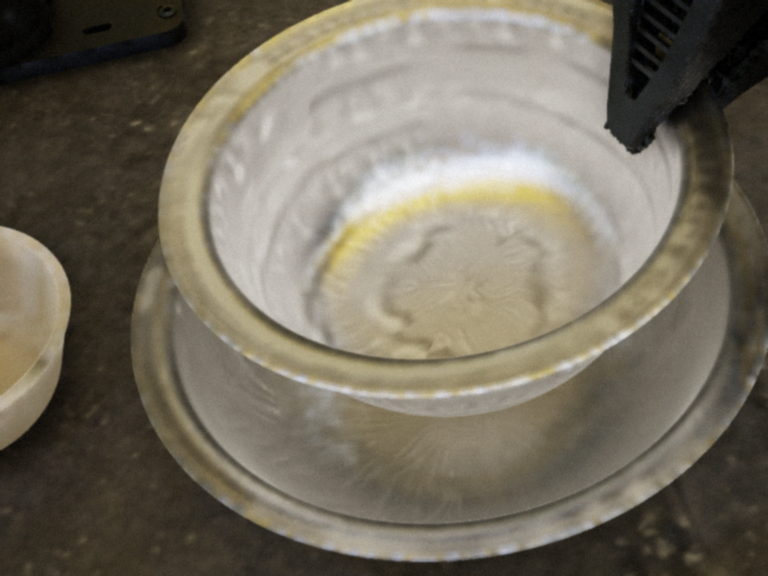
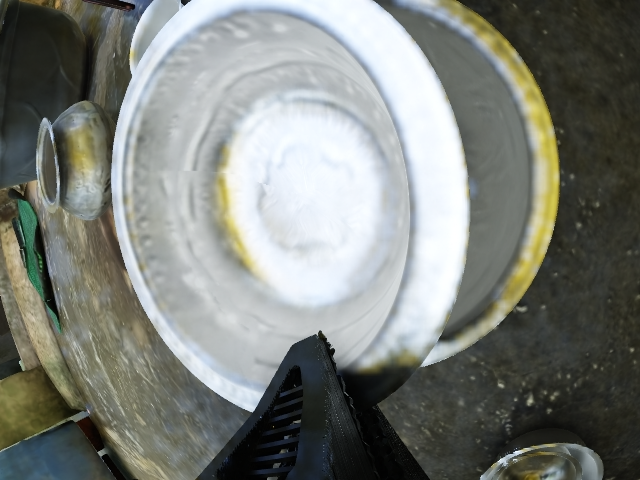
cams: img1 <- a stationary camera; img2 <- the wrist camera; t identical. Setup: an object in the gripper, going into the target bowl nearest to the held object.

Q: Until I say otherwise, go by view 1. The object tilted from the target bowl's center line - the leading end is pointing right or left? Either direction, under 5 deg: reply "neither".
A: neither
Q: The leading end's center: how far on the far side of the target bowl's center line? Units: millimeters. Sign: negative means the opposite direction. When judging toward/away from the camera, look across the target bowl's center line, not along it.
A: -13.8
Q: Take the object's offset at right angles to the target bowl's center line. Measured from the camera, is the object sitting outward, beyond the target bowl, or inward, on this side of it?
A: Inward
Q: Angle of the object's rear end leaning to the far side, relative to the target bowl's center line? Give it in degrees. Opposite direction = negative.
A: -1
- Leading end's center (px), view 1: [461, 291]
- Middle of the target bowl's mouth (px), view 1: [442, 280]
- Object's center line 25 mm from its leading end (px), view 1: [453, 242]
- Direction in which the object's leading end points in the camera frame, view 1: [0.15, 0.64, 0.76]
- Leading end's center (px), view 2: [304, 195]
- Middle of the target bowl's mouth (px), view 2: [331, 176]
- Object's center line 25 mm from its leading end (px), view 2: [273, 199]
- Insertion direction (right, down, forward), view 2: [0.49, -0.19, 0.85]
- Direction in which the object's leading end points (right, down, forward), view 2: [0.51, -0.18, 0.84]
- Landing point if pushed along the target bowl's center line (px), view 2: [312, 194]
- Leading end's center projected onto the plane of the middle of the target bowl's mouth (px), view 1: [463, 307]
